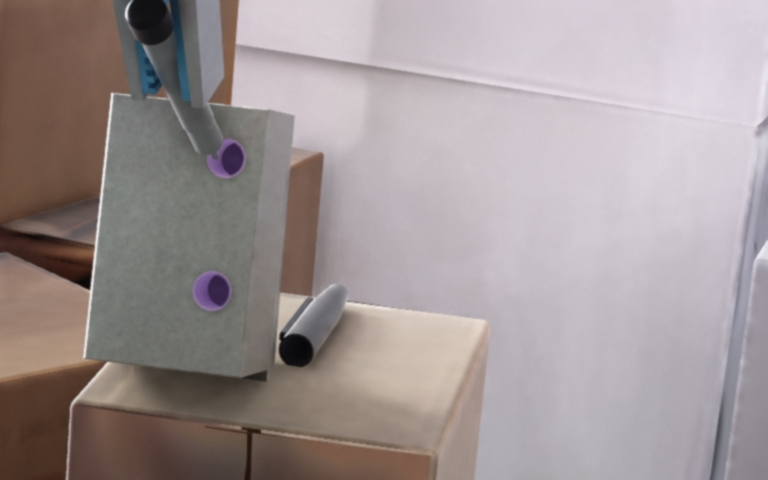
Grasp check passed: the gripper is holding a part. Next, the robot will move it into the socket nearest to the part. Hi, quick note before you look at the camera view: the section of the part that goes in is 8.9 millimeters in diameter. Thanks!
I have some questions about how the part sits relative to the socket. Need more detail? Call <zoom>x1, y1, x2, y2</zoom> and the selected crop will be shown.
<zoom>150, 70, 290, 210</zoom>
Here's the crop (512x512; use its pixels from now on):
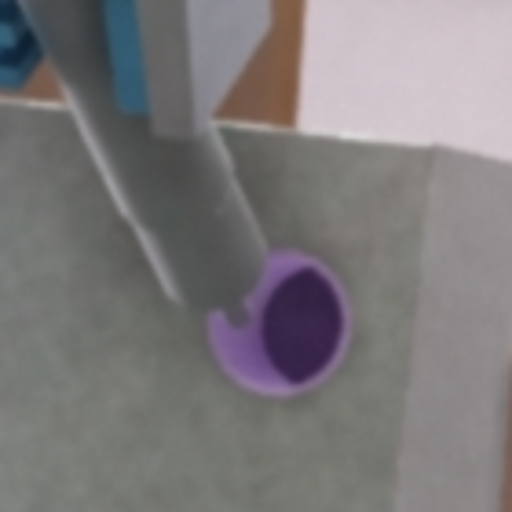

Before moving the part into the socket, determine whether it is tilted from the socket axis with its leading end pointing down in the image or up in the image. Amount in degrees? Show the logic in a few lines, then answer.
Leading end at (242, 322)
30 mm back along its center line: (150, 130)
If it were straight, that would be at (156, 311)
The difference has a component of 182.9 px up in the image
At about 12.76 px/mm, that's 182.9 / 12.76 = 14.3 mm
Its rear end leans asin(14.3 / 30) = 28° that way, so its leading end points down in the image
Answer: down, 28°
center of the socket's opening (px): (279, 322)
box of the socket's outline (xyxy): [215, 257, 342, 387]
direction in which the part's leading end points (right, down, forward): [0.18, 0.47, 0.86]
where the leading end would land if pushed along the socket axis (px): (242, 322)
